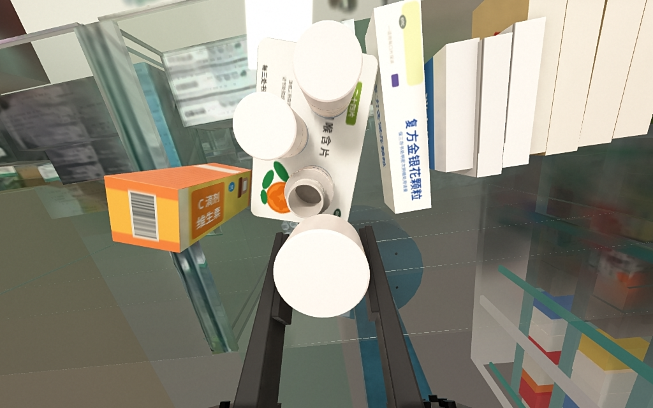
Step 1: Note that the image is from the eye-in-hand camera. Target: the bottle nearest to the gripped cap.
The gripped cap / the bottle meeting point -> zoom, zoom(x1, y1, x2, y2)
zoom(260, 130, 430, 300)
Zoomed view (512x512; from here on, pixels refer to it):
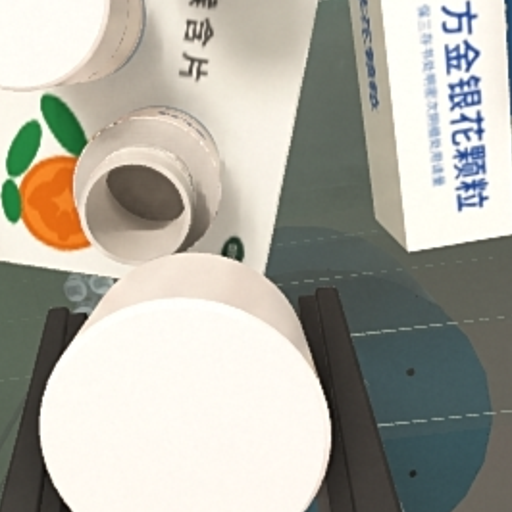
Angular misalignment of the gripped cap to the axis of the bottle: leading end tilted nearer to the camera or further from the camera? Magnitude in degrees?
Further, 4.8 degrees
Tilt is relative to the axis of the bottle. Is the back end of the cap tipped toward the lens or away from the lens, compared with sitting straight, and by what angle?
Toward the lens, 4.8°
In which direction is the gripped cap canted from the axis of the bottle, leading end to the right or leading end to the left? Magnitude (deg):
Right, 2.7 degrees
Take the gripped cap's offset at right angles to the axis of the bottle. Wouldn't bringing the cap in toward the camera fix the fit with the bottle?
Yes
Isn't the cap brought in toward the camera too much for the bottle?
No
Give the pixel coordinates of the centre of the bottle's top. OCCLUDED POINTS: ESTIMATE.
(134, 213)
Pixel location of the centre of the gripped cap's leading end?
(195, 359)
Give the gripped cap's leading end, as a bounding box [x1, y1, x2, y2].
[85, 253, 306, 459]
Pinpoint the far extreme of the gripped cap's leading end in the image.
(168, 456)
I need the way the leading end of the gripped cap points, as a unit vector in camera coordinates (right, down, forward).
[0.05, -0.19, 0.98]
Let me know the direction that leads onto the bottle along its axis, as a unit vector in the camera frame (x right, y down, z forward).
[0.03, -0.28, 0.96]
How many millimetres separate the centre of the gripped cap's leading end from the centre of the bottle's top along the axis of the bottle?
35.6 mm
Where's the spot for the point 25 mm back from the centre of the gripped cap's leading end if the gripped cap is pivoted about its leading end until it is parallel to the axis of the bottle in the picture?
(188, 449)
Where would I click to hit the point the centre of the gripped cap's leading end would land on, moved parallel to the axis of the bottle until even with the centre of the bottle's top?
(200, 285)
